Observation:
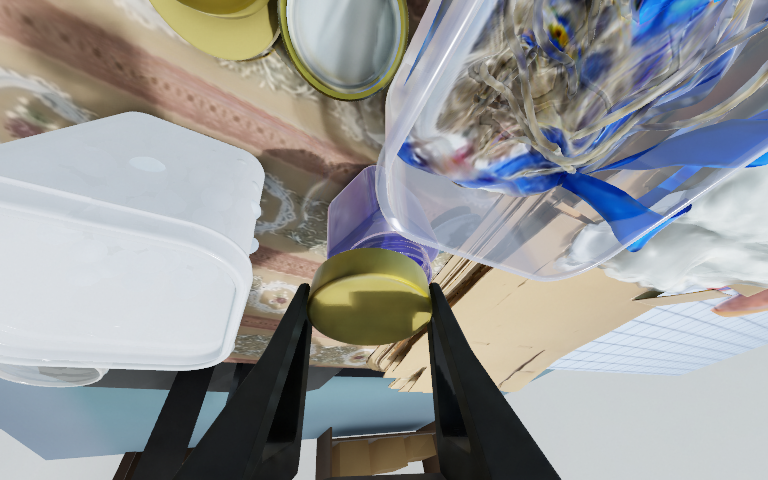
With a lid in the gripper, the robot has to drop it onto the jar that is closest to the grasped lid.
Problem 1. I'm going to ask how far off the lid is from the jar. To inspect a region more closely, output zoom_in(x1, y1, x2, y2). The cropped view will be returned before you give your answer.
zoom_in(230, 120, 480, 370)
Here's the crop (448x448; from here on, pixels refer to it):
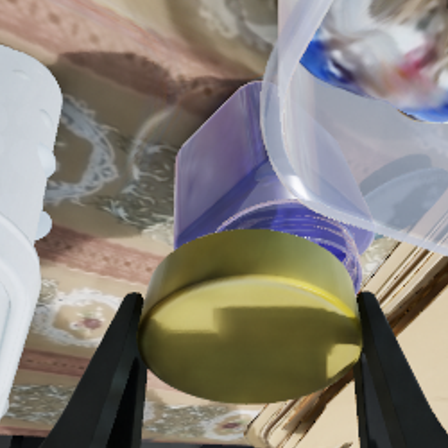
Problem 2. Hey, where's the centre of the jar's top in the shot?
x=288, y=292
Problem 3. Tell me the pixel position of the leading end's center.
x=251, y=303
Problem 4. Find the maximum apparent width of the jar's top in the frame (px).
154 px
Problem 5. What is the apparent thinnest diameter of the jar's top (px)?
94 px
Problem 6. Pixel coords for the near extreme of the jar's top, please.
x=281, y=239
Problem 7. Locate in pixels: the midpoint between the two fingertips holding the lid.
x=251, y=299
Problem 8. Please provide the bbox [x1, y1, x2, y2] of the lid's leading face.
[147, 228, 353, 359]
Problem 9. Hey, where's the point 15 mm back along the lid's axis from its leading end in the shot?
x=251, y=351
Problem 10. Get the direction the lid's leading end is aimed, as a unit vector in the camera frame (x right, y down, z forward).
[-0.03, -0.65, 0.76]
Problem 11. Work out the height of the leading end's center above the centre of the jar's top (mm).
16.5 mm
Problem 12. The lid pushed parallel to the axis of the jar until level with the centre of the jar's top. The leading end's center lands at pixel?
x=246, y=259
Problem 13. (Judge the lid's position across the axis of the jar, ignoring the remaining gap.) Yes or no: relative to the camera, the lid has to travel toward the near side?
No
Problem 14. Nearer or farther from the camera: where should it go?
farther
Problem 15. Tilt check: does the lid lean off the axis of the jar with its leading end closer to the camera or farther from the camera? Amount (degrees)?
Farther, 2 degrees
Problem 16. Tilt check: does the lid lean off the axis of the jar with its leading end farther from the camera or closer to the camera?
Farther
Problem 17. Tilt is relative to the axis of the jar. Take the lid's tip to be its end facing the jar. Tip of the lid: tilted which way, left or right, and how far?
7° to the right
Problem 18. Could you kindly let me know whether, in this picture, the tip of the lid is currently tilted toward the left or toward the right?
The tip is tilted toward the right.
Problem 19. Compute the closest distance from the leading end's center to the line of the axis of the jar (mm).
22.8 mm
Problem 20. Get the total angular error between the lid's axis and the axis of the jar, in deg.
7 degrees
